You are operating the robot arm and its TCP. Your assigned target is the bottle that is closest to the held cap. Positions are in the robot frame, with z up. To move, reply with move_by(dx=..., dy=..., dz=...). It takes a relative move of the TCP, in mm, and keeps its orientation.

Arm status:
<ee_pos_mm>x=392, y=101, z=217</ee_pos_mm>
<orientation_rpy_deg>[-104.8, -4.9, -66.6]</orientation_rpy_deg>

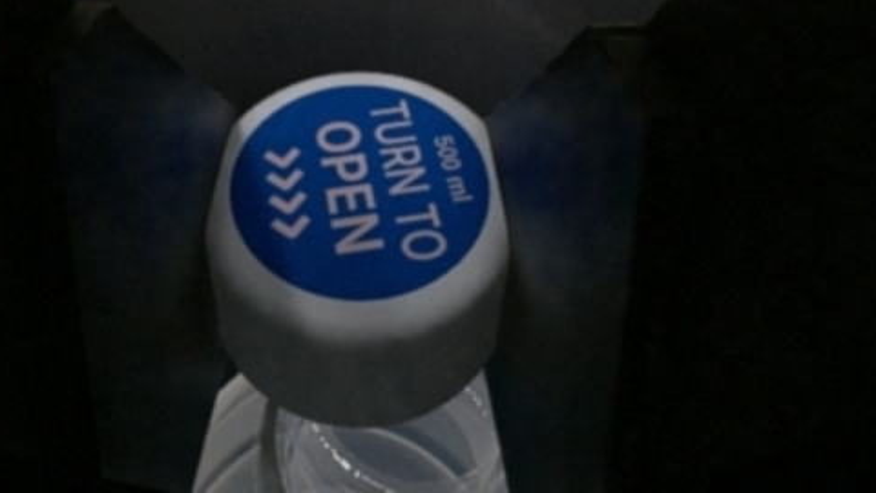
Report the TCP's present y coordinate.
101 mm

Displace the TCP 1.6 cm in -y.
move_by(dx=0, dy=-16, dz=0)

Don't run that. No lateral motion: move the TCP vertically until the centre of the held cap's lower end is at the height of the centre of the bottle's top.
move_by(dx=0, dy=0, dz=-5)
